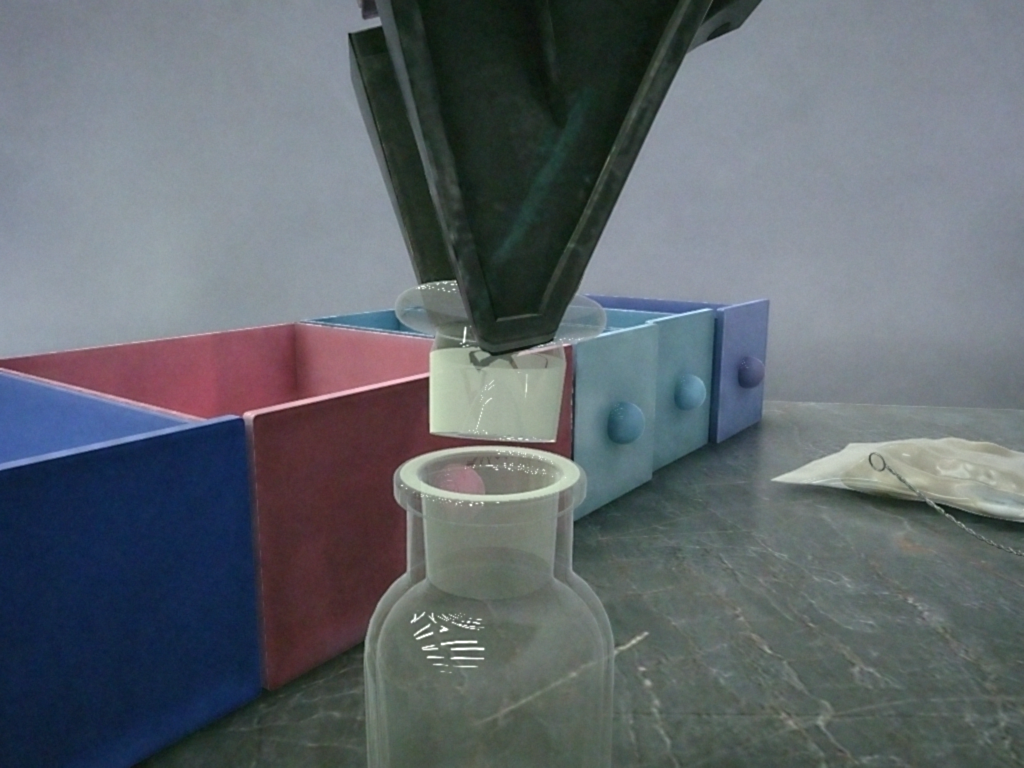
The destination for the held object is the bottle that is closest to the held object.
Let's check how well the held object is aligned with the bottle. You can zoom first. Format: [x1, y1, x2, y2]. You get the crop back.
[330, 290, 570, 530]
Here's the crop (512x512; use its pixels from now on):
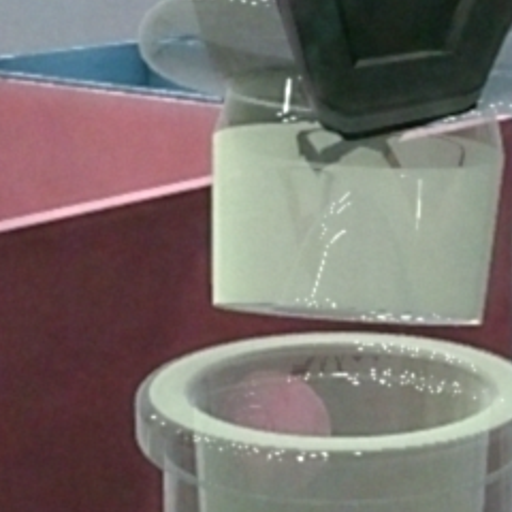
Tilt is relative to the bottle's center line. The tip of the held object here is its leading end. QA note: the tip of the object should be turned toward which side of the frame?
Right
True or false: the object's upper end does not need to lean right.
true
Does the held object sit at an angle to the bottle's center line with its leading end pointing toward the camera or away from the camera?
toward
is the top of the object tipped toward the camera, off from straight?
no
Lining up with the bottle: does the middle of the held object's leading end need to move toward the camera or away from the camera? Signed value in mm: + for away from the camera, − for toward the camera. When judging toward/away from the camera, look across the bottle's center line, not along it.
-2.0
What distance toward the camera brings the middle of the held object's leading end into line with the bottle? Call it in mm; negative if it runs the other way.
2.0
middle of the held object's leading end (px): (347, 314)
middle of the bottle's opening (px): (342, 386)
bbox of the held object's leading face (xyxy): [211, 303, 482, 324]
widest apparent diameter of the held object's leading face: 271 px
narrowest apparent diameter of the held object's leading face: 13 px
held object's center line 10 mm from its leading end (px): (355, 195)
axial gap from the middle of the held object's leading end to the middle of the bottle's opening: 5.6 mm
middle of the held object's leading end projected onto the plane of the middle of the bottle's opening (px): (347, 379)
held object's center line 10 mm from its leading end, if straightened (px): (347, 196)
